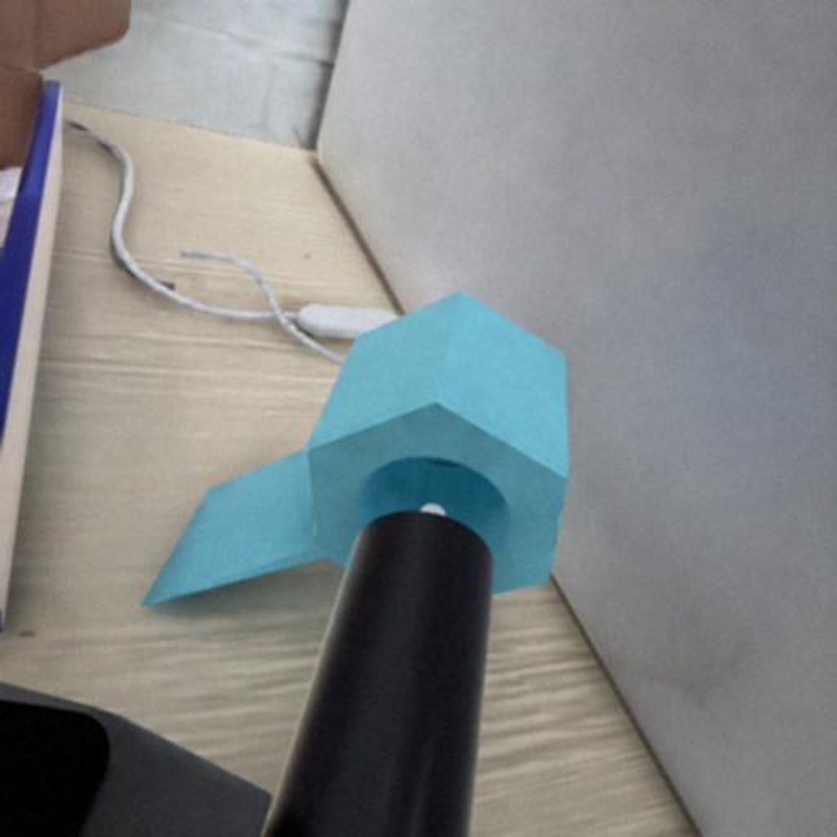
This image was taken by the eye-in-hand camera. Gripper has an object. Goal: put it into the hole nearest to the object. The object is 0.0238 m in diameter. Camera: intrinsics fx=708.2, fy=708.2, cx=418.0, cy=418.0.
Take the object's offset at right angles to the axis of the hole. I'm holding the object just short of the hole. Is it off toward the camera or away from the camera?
It's off toward the camera.
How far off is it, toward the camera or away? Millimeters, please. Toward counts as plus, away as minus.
+2.5 mm
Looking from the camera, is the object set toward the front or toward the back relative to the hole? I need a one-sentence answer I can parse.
It is set toward the front.
